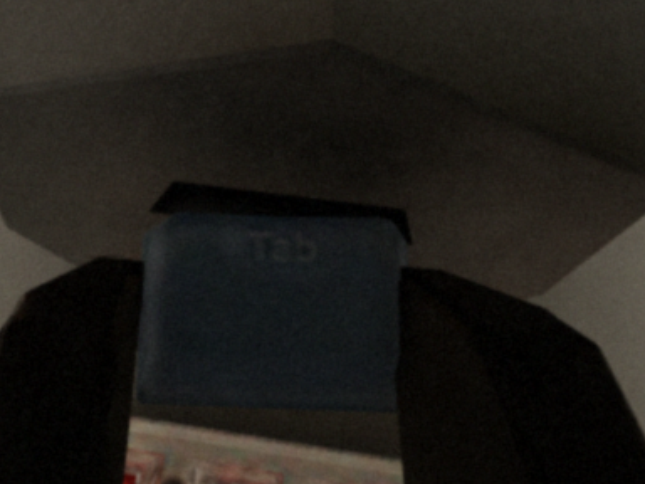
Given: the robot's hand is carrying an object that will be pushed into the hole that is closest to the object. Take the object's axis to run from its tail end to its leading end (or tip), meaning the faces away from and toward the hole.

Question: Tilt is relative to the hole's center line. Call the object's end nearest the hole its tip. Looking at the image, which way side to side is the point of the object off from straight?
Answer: Left

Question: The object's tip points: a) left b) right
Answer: a

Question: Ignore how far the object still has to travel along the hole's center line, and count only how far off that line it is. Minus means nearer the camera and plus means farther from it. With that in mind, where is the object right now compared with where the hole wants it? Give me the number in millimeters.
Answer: -6.5 mm

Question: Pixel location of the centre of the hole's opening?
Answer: (283, 212)

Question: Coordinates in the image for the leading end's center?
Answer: (277, 221)

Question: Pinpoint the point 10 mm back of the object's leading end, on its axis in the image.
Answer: (278, 317)

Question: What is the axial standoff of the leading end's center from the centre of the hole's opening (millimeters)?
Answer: 3.2

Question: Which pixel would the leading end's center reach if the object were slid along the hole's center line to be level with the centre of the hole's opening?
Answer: (280, 191)
